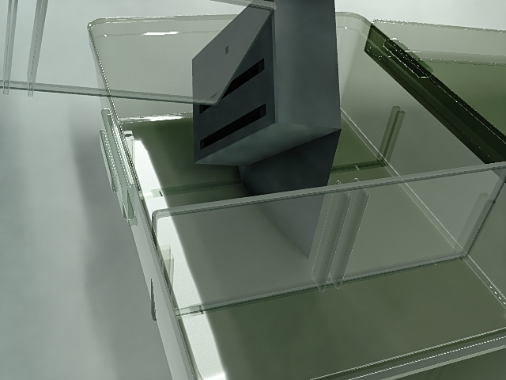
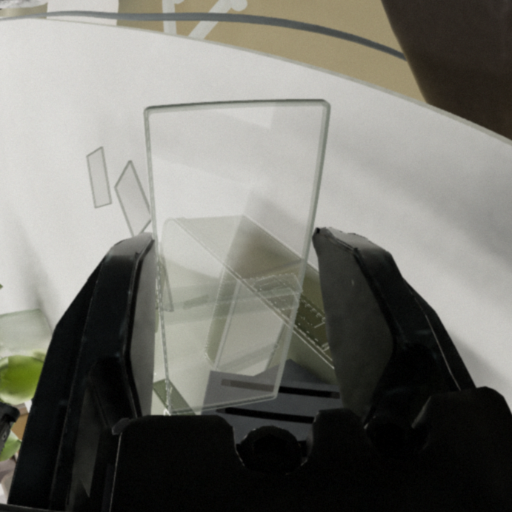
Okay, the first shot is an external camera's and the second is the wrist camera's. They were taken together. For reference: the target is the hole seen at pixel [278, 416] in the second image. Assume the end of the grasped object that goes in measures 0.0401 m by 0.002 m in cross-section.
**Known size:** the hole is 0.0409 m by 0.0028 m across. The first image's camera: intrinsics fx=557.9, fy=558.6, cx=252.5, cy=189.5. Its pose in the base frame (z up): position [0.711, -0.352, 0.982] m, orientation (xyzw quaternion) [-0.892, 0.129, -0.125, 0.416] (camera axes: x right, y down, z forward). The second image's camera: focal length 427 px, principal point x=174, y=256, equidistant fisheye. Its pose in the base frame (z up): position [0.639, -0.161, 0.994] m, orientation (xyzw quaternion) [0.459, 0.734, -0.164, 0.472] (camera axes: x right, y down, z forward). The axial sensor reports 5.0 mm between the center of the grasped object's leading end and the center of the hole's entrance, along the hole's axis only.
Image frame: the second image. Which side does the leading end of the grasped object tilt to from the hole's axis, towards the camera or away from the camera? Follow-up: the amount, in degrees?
Towards, 1°
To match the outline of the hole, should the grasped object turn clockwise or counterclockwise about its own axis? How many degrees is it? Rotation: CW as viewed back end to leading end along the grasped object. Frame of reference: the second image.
Clockwise, 20°
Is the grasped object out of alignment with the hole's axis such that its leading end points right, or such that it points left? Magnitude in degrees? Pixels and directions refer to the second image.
0°
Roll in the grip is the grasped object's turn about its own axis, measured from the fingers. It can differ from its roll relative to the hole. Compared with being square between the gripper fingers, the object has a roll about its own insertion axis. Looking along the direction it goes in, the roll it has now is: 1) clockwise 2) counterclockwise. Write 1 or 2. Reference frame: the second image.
2
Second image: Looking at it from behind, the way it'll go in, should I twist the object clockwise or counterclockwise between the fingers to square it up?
clockwise
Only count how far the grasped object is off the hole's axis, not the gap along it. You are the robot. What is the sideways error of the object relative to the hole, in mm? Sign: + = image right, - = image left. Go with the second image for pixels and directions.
-21.2 mm
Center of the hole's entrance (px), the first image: x=227, y=89
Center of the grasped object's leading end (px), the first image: x=243, y=59
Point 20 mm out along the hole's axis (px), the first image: x=164, y=81
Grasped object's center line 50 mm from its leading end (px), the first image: x=45, y=34
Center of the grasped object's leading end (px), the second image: x=223, y=405
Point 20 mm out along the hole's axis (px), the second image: x=287, y=388
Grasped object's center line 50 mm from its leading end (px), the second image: x=231, y=310
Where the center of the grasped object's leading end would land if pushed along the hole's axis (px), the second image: x=222, y=412
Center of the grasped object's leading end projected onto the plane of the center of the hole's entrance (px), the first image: x=259, y=62
